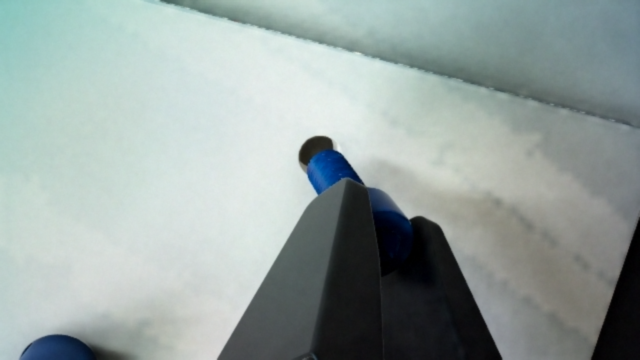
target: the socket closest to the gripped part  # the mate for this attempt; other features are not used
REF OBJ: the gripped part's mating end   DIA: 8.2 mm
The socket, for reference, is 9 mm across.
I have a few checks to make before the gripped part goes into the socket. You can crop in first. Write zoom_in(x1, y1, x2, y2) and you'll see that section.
zoom_in(260, 120, 360, 220)
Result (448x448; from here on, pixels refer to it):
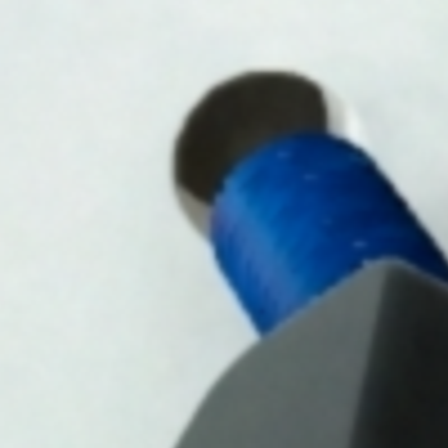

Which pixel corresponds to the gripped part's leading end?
(295, 213)

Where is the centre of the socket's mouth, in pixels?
(270, 166)

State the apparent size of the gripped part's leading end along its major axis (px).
189 px

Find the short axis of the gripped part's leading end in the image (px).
162 px

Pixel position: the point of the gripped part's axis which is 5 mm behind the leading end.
(328, 263)

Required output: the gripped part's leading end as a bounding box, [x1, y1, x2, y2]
[205, 126, 384, 297]

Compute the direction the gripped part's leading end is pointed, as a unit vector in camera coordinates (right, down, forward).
[-0.27, -0.44, 0.86]

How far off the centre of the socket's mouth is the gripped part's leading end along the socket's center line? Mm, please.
Hard to tell from nearly end-on: probably 8 to 22 mm. A side view would settle it.

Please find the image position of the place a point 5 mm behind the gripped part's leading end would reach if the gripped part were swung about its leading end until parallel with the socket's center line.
(309, 233)

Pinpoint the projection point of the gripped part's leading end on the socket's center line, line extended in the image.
(297, 203)

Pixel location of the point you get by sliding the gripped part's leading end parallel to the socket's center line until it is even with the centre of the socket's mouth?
(269, 174)

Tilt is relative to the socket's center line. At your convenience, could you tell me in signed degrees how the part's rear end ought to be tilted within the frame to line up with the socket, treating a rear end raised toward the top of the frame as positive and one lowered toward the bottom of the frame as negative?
+16°

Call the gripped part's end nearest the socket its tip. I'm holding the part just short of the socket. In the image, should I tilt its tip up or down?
Down

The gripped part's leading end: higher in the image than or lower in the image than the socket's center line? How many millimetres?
0 mm

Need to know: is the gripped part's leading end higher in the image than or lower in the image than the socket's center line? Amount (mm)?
0 mm

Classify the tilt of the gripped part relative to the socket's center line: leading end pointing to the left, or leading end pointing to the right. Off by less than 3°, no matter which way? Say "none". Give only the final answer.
left

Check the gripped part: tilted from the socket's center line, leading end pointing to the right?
no
